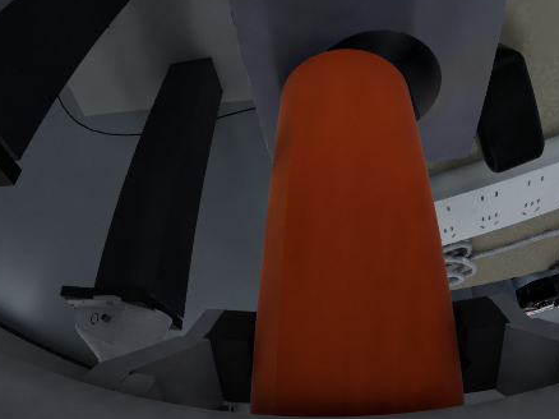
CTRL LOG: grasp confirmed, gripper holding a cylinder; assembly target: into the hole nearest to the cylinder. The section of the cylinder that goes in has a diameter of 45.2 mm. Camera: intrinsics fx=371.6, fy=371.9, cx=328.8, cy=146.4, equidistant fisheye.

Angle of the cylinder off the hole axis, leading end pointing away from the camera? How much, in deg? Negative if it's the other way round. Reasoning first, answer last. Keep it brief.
If it were straight, the cylinder would be seen about 40° from end-on
It's seen about 41° from end-on
Its back end leans 41 - 40 = 1° away from the camera, so its leading end points towards the camera
So: -1

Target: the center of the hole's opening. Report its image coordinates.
x=376, y=88

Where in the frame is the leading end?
x=345, y=101

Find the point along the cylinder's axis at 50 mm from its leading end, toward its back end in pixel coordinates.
x=351, y=224

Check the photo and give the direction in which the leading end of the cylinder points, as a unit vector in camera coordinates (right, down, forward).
[0.00, -0.74, 0.68]

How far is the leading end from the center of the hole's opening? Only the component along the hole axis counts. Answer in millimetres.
4.2 mm

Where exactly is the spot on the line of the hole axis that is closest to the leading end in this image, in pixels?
x=378, y=96

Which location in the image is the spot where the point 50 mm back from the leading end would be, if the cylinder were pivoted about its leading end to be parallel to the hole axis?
x=363, y=222

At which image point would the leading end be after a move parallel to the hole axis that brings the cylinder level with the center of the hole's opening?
x=344, y=94

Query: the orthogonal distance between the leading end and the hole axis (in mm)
11.8 mm
